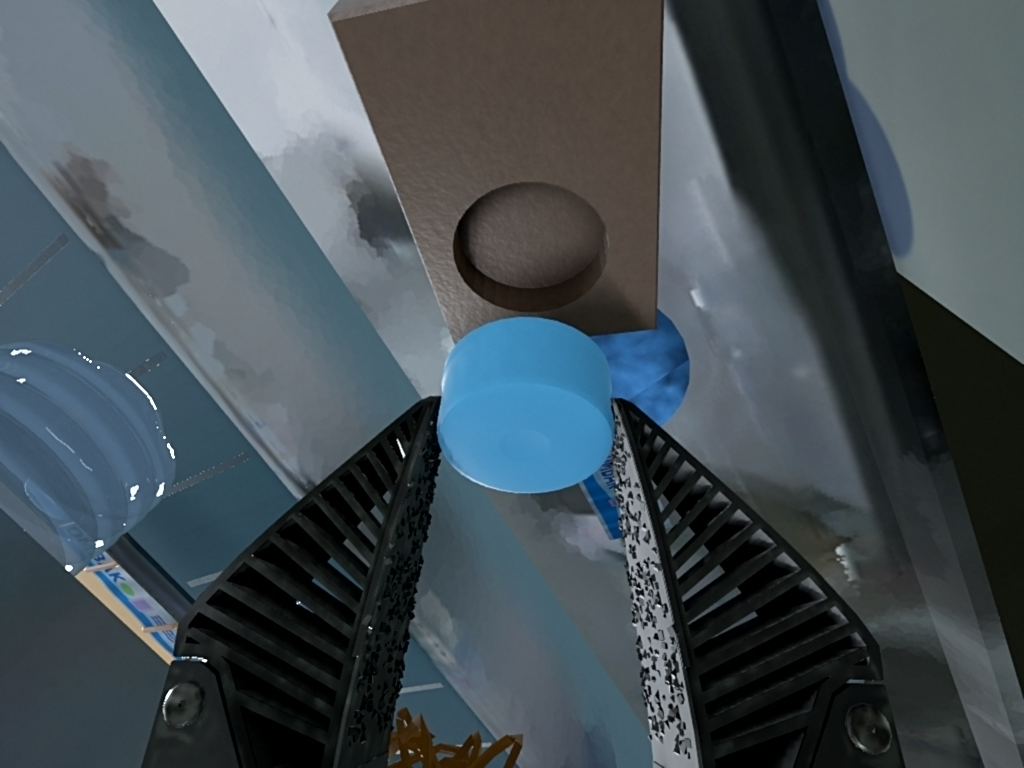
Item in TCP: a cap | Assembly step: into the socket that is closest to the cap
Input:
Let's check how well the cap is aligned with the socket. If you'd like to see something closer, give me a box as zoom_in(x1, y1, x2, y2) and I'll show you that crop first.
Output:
zoom_in(240, 80, 720, 560)
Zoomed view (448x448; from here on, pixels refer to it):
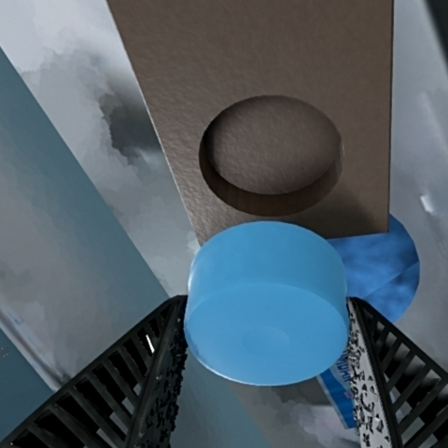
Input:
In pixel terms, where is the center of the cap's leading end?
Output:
(267, 283)
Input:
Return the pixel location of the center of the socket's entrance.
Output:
(270, 162)
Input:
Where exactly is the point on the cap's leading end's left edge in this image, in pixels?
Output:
(190, 281)
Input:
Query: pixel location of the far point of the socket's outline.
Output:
(269, 217)
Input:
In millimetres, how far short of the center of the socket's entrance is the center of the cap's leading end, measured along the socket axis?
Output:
35 mm
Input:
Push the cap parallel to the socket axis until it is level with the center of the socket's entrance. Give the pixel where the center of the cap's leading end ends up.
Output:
(269, 181)
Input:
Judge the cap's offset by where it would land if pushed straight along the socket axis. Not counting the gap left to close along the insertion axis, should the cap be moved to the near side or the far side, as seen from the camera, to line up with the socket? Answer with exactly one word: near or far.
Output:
near
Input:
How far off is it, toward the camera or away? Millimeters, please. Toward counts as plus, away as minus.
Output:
-6 mm
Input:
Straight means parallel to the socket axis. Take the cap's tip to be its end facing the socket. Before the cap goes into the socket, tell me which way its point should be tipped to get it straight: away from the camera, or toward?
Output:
Toward
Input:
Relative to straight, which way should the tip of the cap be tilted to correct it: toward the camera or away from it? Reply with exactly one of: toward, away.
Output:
toward
